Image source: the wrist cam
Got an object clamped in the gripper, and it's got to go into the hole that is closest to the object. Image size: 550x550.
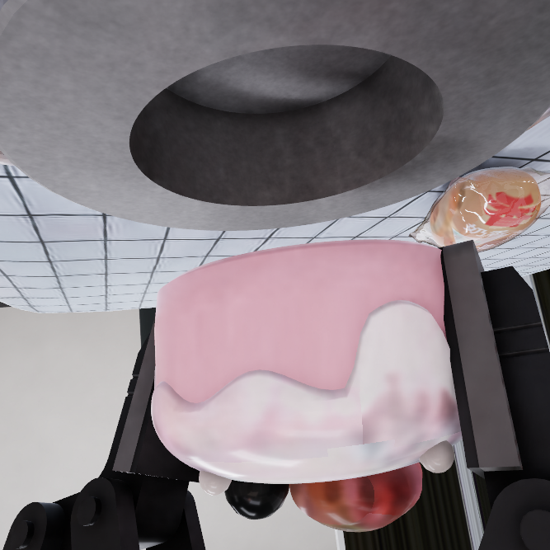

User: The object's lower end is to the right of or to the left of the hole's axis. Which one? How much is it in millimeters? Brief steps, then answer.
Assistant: Leading end at x=306, y=277, hole at x=288, y=150
Gap along the axis ≈ 29.3 mm
Pushed straight in, it lands at x=289, y=157
Its miss has a component of 0.4 px to the right
Scale that way ≈ 4.29 px/mm
Offset = 0.4 / 4.29 = 0.1 mm
Answer: Right, 0.1 mm
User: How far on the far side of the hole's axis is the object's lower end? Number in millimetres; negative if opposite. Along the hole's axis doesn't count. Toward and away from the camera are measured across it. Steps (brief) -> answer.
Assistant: Leading end at x=306, y=277, hole at x=288, y=150
Gap along the axis ≈ 29.3 mm
Pushed straight in, it lands at x=289, y=157
Its miss has a component of 6.7 px further from the camera
Scale that way ≈ 1.97 px/mm
Offset = 6.7 / 1.97 = 3.4 mm
Answer: 3.4
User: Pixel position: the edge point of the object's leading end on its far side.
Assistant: x=309, y=298
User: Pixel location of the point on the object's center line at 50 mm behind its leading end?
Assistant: x=335, y=523
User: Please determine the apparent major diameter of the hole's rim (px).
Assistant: 316 px
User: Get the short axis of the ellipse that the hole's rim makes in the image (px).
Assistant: 155 px
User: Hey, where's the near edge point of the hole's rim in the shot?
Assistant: x=274, y=48
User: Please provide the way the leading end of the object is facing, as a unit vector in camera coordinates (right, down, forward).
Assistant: [-0.11, -0.97, 0.22]
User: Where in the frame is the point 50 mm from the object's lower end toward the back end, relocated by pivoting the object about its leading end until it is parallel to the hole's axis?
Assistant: x=339, y=522
